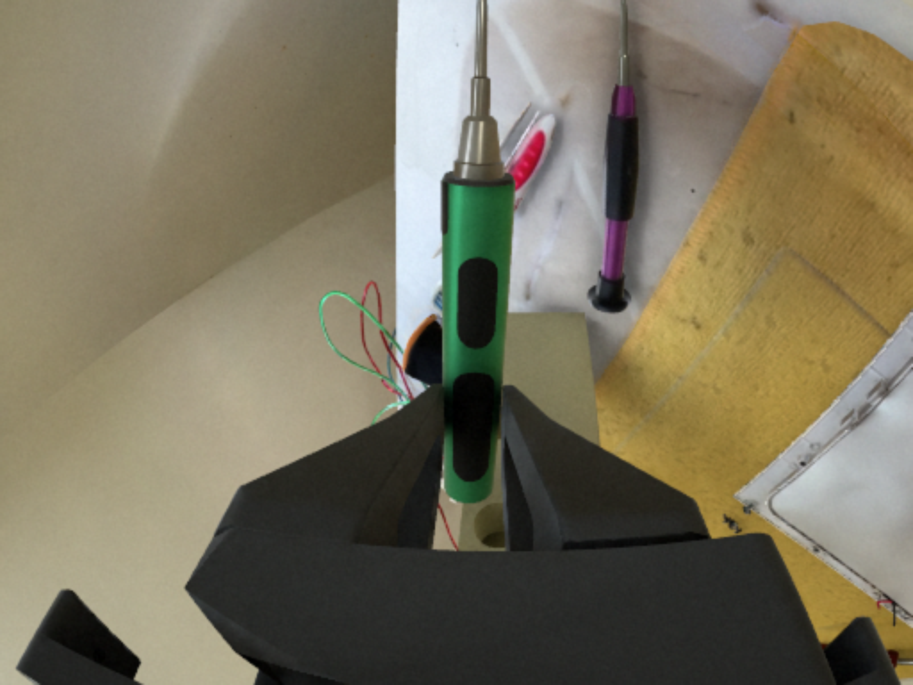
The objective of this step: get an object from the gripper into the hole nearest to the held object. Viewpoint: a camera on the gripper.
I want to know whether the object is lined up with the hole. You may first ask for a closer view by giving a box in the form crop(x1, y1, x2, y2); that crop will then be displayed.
crop(370, 260, 660, 550)
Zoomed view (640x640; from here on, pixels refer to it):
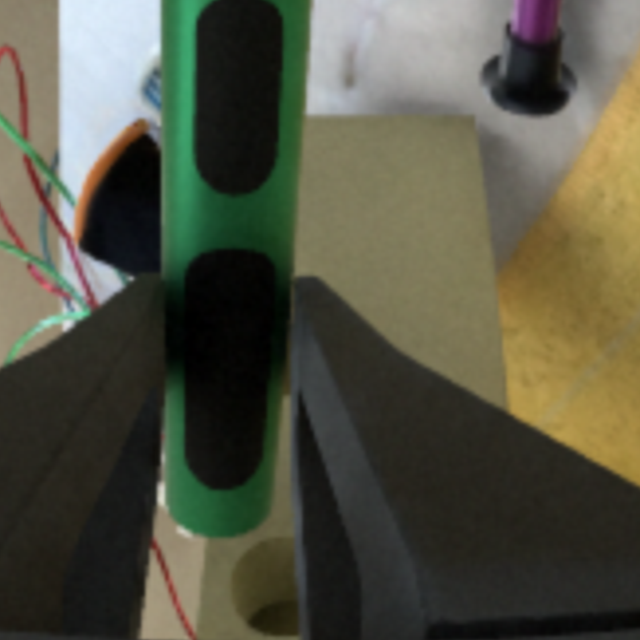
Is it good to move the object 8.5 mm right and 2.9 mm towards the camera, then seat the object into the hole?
Not yet. Tilt the object's tail end 7.3° left and 13.9° towards the camera, pivoting on its leading end. Then make that move, and push it straight in.
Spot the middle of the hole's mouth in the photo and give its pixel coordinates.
[284, 585]
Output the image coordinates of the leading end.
[219, 499]
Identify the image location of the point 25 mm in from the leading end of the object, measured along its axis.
[224, 373]
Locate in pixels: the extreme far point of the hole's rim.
[277, 537]
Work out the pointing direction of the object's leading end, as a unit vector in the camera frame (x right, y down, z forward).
[-0.01, 0.86, 0.52]
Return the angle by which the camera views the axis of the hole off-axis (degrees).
22.0
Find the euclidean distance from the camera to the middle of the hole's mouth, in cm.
17.9 cm
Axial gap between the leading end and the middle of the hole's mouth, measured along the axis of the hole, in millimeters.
29.7 mm
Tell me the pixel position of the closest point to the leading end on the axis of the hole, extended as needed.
[279, 509]
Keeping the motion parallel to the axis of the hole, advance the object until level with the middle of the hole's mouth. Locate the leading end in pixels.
[233, 576]
